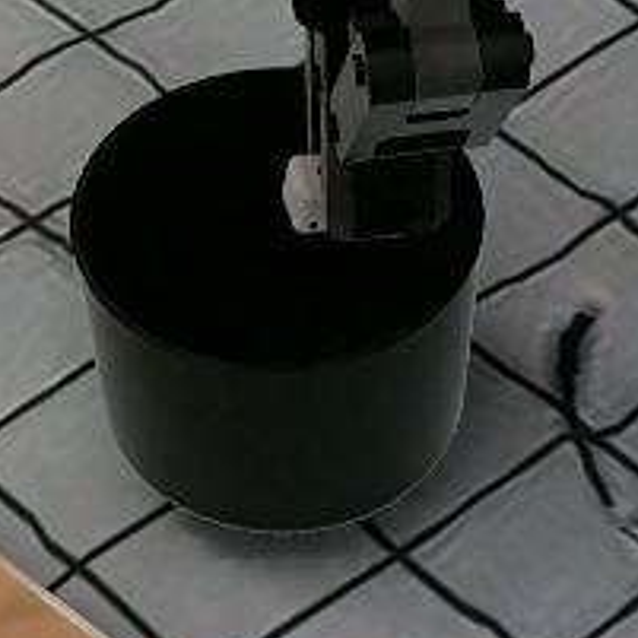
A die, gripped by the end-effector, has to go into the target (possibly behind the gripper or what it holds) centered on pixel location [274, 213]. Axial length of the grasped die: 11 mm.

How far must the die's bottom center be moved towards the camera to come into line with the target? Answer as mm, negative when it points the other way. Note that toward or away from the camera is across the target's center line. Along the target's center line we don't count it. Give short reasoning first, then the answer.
Bottom at (316, 214), target at (274, 213)
Gap along the axis ≈ 0.7 mm
Pushed straight in, it lands at (316, 216)
Its miss has a component of 4.0 px closer to the camera
Scale that way ≈ 4.05 px/mm
Offset = 4.0 / 4.05 = 1.0 mm
Answer: -1.0
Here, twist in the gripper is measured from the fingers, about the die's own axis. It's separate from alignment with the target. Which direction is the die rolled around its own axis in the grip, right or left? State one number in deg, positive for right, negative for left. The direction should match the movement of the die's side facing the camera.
6
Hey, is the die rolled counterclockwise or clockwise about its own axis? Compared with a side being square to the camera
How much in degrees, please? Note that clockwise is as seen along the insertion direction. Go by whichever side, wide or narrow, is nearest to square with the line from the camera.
23° counterclockwise
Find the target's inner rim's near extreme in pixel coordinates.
(279, 365)
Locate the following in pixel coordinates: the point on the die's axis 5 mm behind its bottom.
(319, 194)
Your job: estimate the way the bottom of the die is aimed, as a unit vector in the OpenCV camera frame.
[-0.03, 0.70, 0.71]
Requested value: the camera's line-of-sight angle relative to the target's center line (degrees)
42
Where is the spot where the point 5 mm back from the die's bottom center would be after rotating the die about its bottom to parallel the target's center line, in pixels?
(315, 195)
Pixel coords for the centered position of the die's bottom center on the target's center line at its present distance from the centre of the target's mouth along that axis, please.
(274, 211)
